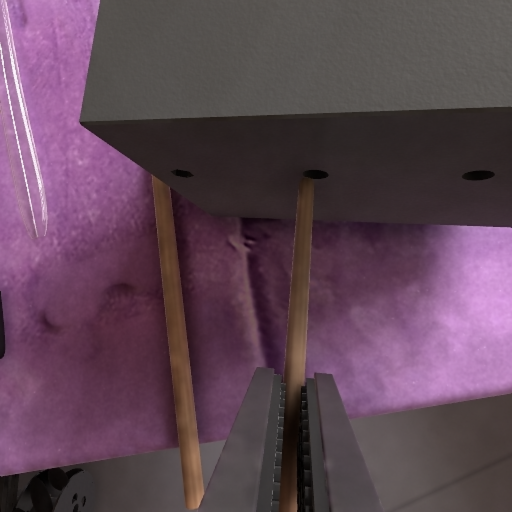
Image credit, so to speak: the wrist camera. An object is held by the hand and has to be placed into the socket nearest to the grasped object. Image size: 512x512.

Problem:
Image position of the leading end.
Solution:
[306, 178]
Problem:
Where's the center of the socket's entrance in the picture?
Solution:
[315, 174]
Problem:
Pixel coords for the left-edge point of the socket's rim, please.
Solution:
[302, 173]
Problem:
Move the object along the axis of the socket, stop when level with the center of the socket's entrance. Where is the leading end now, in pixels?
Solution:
[307, 171]
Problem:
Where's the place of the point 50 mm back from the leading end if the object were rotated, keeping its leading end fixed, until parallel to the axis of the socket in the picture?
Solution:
[290, 367]
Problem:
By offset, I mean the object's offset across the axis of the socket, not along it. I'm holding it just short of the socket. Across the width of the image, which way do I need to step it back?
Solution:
To the right.
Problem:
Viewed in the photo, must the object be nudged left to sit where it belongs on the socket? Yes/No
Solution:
No
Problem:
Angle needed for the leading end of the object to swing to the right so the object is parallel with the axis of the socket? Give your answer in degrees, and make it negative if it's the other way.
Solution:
1
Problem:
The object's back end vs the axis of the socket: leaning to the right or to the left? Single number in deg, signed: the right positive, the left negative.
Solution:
1
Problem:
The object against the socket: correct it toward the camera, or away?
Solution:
away
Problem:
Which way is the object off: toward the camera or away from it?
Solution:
Toward the camera, 1.9 mm.
